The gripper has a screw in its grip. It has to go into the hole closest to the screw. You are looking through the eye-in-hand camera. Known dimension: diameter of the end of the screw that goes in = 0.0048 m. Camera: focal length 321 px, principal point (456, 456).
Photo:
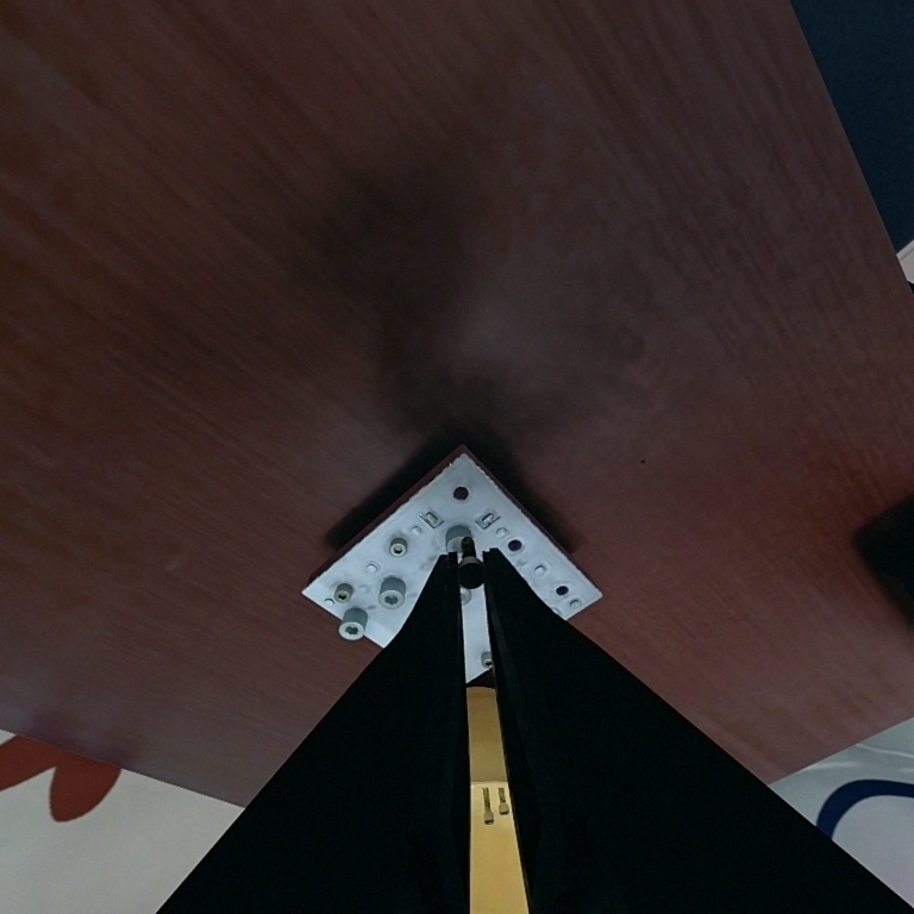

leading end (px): (467, 541)
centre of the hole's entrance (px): (460, 493)
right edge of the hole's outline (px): (468, 492)
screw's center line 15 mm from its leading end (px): (469, 560)
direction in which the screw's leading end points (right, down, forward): [-0.02, -0.15, 0.99]
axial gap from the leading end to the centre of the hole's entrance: 29.9 mm
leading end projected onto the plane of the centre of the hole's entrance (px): (462, 499)
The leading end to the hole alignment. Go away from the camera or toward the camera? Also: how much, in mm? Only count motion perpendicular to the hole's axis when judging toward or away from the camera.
toward, 3.3 mm
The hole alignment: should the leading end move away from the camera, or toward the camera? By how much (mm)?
toward, 3.3 mm
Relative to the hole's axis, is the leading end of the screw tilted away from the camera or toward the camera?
away
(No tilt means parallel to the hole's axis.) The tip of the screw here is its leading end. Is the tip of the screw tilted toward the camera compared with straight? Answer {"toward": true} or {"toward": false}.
{"toward": false}
